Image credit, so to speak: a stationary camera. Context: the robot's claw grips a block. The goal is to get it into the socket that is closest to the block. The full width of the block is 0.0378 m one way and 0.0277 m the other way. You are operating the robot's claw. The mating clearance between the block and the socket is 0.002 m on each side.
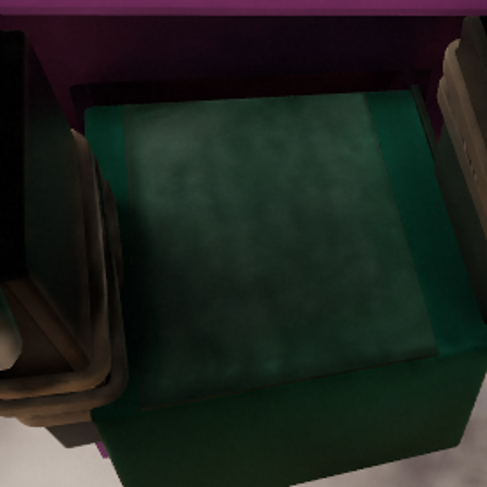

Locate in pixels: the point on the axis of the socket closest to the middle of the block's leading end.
[269, 176]

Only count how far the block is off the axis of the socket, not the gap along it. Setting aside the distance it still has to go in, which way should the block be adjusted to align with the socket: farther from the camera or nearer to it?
Farther

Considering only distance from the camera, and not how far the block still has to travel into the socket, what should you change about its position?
Move it farther from the camera

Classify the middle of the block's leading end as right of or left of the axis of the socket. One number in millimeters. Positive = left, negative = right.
0

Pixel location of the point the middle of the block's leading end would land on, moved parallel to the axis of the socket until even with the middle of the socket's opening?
[262, 145]

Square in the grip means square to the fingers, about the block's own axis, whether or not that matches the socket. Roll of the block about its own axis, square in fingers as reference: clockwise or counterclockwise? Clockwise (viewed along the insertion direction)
Clockwise

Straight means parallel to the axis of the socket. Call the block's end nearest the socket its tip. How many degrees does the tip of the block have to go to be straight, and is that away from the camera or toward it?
4°, toward the camera

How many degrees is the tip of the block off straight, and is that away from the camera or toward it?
4°, away from the camera

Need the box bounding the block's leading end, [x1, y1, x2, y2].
[78, 81, 417, 246]

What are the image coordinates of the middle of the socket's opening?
[265, 156]

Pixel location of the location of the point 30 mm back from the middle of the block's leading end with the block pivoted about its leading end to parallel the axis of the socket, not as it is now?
[302, 371]

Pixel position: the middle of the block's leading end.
[266, 166]

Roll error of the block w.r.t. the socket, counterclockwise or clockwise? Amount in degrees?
Counterclockwise, 1 degree
